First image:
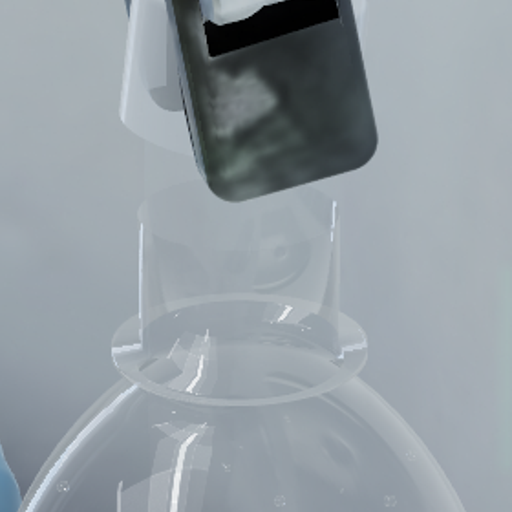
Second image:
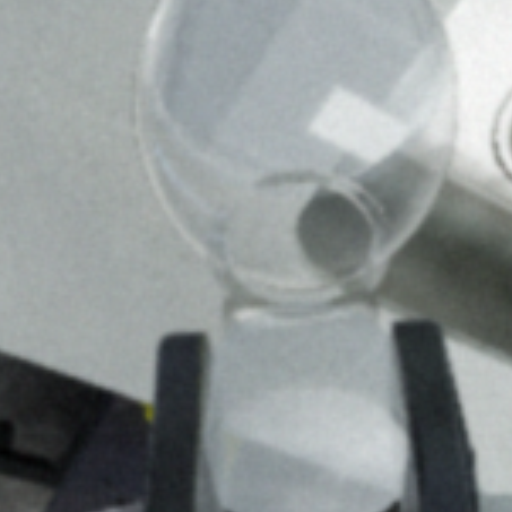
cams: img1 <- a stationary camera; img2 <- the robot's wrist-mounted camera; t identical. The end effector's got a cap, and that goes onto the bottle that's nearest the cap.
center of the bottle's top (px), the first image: (239, 339)
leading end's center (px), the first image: (236, 123)
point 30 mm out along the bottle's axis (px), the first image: (237, 120)
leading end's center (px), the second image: (305, 379)
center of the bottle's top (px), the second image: (299, 253)
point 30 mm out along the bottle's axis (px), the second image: (302, 379)
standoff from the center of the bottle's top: 29.8 mm
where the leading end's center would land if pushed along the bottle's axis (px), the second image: (302, 254)
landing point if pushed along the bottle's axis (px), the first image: (238, 340)
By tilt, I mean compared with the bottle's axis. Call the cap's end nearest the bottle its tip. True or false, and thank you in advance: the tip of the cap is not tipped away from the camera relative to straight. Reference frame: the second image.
False
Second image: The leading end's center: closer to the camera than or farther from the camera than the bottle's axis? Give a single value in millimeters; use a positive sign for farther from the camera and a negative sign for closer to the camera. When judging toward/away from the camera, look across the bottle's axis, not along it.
0.3
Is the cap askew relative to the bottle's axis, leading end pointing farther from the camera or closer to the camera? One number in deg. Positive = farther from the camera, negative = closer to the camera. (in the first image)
-1
